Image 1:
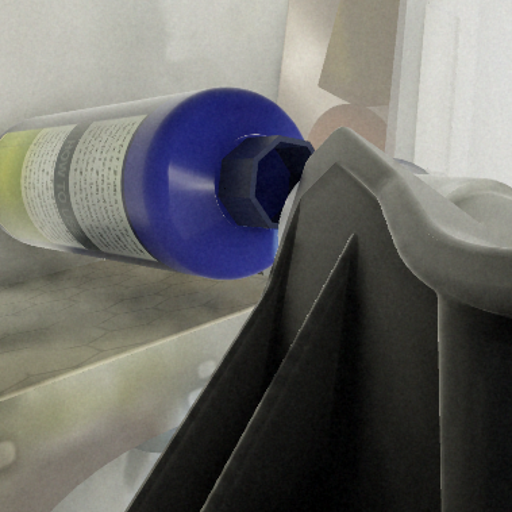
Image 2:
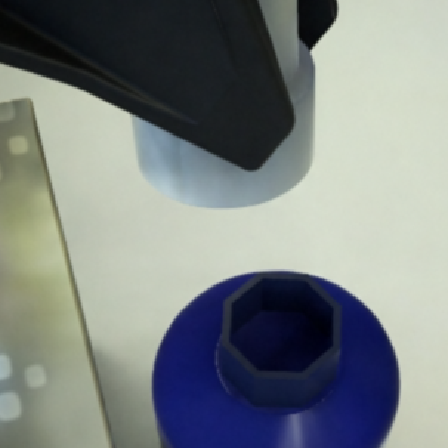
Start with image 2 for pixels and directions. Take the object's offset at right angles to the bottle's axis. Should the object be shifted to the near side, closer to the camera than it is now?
Yes
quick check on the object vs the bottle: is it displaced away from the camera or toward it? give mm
away from the camera, 13 mm
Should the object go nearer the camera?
Yes
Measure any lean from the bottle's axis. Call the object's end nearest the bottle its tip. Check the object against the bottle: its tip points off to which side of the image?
Right
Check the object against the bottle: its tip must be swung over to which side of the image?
Left
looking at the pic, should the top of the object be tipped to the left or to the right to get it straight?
right
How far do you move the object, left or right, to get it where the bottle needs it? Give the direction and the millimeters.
10 mm right
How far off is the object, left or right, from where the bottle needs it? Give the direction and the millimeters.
10 mm left
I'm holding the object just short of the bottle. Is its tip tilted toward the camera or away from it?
Toward the camera.
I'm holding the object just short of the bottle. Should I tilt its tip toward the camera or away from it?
Away from the camera.
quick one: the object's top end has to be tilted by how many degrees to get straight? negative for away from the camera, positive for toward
+16.3°
